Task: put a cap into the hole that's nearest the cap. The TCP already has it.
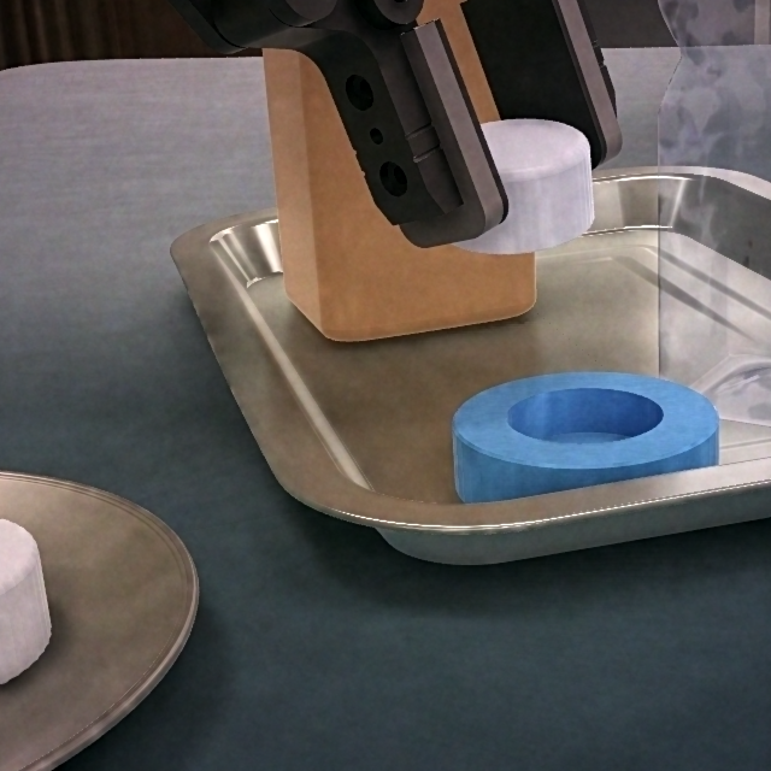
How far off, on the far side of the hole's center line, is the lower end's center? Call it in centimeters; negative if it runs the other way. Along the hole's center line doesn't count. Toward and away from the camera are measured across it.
+0.42

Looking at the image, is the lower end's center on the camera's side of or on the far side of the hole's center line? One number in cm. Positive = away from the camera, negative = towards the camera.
+0.42

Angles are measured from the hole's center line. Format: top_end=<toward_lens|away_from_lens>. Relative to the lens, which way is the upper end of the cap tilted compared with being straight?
top_end=toward_lens

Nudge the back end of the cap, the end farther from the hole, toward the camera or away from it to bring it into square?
Away from it

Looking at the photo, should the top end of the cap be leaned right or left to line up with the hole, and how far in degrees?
Right, 2°

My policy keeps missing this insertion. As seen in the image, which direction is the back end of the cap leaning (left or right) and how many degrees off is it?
Left, 2 degrees

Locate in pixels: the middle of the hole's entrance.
(584, 414)

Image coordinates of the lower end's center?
(516, 222)

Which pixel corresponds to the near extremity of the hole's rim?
(586, 443)

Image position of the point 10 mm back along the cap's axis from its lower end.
(512, 173)

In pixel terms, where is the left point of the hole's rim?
(505, 417)

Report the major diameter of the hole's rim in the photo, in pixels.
158

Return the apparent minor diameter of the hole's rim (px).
56

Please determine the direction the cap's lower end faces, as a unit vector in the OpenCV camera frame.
[0.11, 0.87, 0.48]

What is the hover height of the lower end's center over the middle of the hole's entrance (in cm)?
3.77

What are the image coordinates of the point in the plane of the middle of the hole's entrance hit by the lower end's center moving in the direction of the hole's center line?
(523, 409)

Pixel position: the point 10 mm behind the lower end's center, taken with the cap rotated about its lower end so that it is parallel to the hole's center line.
(514, 170)
